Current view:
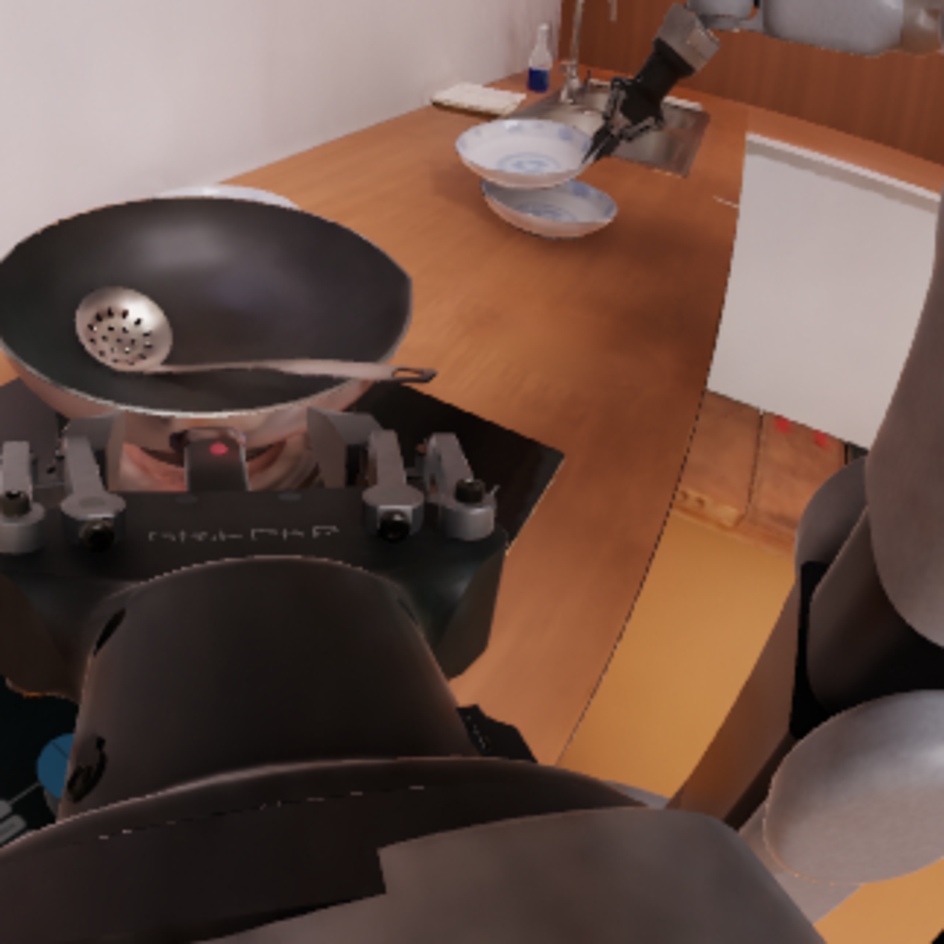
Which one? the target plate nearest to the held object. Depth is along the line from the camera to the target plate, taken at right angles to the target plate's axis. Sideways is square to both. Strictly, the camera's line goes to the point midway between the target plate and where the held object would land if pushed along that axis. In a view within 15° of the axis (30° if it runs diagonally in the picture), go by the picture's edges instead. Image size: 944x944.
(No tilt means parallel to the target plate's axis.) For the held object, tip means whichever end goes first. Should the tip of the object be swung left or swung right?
It should be swung left.
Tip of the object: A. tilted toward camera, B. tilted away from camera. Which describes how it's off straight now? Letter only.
B
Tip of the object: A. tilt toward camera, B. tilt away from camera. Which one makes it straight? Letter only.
A
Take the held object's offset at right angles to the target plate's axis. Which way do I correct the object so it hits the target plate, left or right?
right
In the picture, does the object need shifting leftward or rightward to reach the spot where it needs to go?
It needs shifting rightward.
